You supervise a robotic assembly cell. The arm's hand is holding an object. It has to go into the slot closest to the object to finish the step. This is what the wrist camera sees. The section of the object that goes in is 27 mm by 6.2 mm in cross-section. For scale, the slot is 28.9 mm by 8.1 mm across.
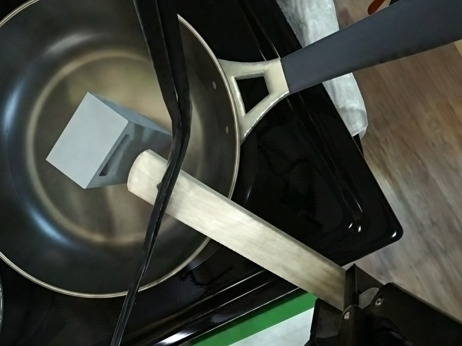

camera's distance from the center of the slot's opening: 16.8 cm
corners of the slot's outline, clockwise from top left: (125, 133), (132, 135), (106, 175), (97, 176)
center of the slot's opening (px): (115, 155)
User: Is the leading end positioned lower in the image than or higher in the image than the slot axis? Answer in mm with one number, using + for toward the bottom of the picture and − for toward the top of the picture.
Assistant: -0.8
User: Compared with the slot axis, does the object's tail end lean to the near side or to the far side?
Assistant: far side
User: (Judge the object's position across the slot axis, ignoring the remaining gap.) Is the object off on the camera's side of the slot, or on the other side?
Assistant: the camera's side
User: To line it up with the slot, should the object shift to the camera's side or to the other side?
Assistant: the other side
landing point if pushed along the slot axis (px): (113, 152)
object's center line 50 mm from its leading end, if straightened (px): (205, 220)
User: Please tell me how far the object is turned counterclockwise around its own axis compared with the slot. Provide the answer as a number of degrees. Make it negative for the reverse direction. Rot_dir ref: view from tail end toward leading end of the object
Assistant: 17.0
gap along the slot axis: 13.6 mm
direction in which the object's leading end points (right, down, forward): [-0.86, -0.51, -0.01]
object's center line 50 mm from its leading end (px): (211, 212)
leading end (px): (133, 166)
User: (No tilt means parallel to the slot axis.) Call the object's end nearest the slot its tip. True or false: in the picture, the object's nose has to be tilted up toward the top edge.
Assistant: True
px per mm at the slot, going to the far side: 0.8
